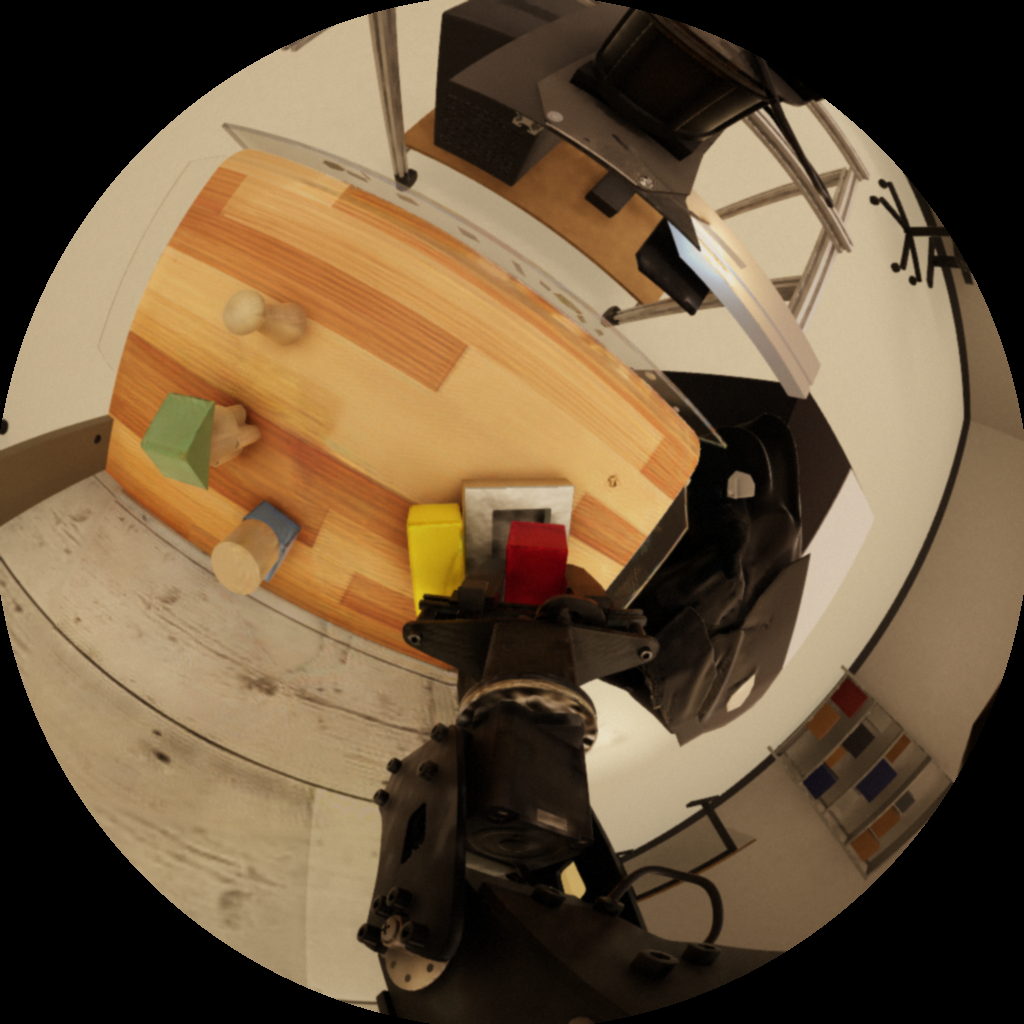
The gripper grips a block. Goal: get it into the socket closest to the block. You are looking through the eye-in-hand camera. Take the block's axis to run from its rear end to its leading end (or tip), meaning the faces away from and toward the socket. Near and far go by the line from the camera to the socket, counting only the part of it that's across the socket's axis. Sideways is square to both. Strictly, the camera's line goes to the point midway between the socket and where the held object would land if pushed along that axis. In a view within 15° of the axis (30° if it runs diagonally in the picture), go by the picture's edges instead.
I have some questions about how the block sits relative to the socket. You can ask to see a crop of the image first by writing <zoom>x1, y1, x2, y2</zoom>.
<zoom>470, 500, 660, 690</zoom>
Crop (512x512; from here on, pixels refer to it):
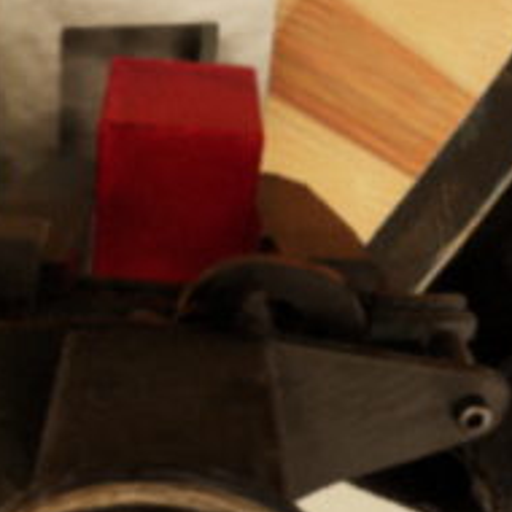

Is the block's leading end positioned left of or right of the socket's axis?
right

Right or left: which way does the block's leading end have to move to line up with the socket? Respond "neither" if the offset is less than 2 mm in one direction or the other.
left

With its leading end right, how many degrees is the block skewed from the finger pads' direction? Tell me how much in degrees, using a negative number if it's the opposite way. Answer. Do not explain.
0

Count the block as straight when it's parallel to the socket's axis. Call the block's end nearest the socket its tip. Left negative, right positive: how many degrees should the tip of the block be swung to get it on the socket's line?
-15°

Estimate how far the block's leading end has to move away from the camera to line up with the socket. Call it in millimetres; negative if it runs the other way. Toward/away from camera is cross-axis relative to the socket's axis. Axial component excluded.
-4.1

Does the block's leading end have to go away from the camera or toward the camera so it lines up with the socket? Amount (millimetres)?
toward, 4.1 mm
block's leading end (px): [172, 190]
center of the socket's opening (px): [133, 164]
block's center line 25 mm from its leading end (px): [168, 258]
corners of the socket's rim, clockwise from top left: [60, 27], [220, 22], [195, 278], [55, 290]
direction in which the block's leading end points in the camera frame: [0.08, -0.37, 0.93]
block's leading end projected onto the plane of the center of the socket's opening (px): [161, 168]
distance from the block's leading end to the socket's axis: 6.5 mm
